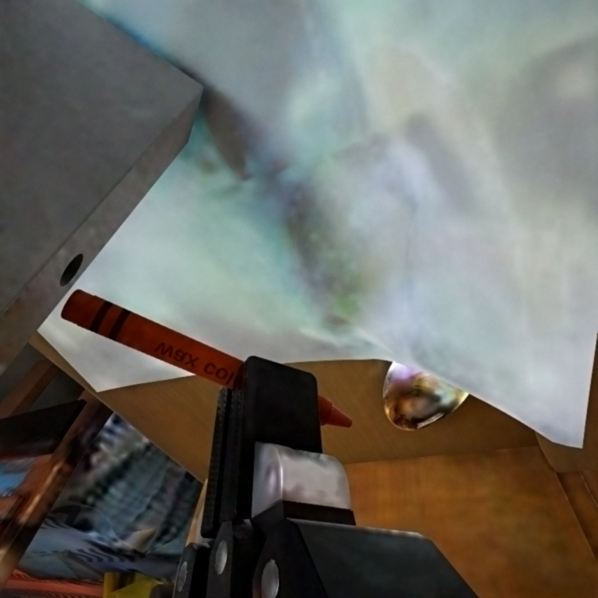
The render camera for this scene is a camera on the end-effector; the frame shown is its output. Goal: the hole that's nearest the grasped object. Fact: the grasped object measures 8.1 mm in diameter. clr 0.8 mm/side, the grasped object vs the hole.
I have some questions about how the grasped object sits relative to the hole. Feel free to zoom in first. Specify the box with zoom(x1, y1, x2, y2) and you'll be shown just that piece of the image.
zoom(0, 160, 290, 450)
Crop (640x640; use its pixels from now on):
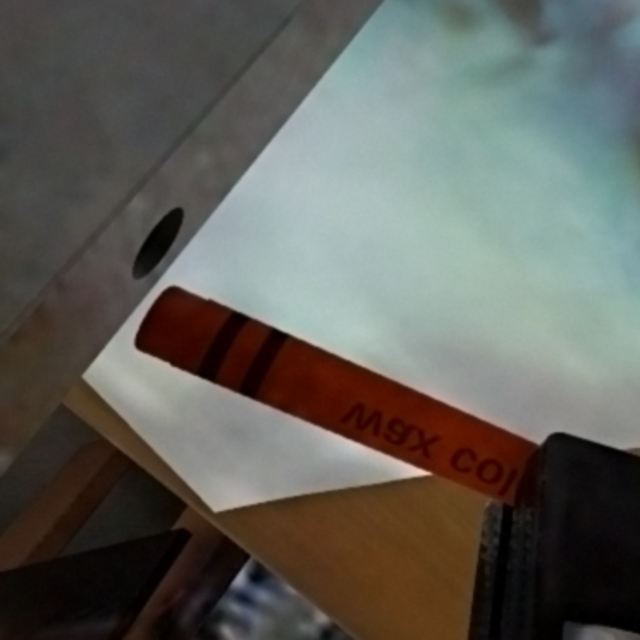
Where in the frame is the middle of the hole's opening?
[158, 243]
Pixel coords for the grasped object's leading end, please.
[152, 315]
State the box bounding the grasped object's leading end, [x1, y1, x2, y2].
[131, 283, 173, 348]
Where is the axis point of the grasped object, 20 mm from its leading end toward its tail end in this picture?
[332, 392]
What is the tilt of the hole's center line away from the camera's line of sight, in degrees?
75
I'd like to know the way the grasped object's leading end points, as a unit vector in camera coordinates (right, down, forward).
[-0.85, -0.44, -0.29]
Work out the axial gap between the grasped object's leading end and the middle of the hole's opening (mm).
5.3
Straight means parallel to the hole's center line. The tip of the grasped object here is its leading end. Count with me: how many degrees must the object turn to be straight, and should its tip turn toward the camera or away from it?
2 degrees, away from the camera.
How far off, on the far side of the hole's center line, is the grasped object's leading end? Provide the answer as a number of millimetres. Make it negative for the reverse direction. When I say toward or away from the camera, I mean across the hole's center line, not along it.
-7.1
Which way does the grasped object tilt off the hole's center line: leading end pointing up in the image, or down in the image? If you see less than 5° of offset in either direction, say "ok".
ok
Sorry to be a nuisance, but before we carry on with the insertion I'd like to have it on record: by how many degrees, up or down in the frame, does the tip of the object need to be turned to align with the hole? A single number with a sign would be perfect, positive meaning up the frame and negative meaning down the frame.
+2°
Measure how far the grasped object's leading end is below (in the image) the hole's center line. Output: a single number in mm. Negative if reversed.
7.3
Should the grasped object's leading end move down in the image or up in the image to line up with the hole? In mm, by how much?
7.3 mm up
